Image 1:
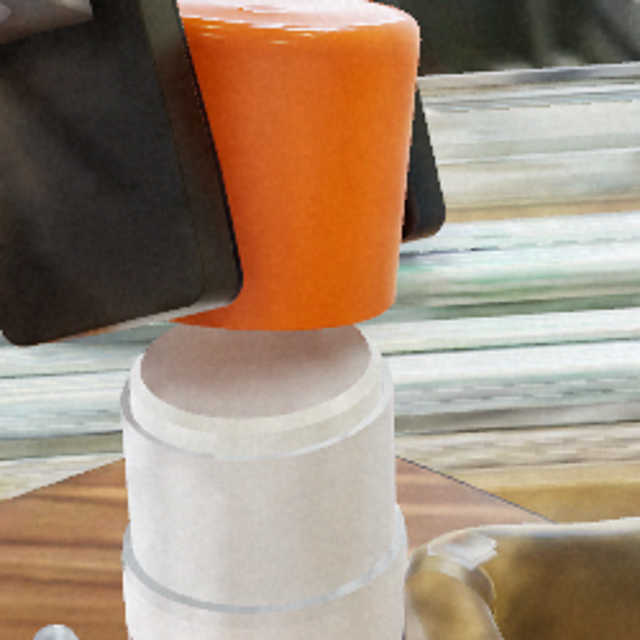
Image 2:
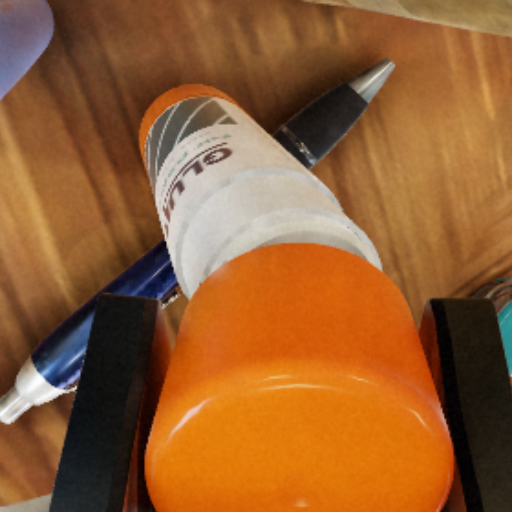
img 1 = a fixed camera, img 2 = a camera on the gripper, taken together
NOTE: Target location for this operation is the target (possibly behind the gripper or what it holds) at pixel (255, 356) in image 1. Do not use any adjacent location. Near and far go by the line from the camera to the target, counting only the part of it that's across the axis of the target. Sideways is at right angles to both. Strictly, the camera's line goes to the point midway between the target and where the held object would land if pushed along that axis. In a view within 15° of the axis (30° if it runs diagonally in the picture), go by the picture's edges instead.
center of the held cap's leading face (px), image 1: [241, 291]
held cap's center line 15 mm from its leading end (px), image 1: [252, 124]
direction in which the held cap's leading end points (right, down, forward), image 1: [-0.06, 0.94, 0.33]
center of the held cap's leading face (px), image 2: [298, 347]
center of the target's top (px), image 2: [299, 309]
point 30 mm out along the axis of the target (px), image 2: [398, 456]
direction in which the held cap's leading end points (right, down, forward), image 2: [-0.06, -0.24, 0.97]
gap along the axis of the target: 5 mm
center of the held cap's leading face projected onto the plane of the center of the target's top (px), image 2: [285, 327]
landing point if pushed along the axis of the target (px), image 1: [244, 343]

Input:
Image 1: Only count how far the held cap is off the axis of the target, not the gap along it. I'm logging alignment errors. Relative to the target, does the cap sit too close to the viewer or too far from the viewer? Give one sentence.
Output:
It sits too far from the viewer.

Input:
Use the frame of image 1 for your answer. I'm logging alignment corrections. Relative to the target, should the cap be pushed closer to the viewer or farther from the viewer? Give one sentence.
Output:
It should be pushed closer to the viewer.

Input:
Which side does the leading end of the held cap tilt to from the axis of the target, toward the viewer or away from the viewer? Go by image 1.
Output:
toward

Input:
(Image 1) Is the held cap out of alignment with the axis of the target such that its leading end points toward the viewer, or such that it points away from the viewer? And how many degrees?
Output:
13° toward

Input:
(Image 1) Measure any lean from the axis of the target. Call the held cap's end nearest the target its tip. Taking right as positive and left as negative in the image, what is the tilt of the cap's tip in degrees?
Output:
-7°

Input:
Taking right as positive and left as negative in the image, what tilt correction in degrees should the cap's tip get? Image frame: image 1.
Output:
7°

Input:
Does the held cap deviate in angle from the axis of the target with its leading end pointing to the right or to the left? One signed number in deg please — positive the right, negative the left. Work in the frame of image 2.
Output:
13
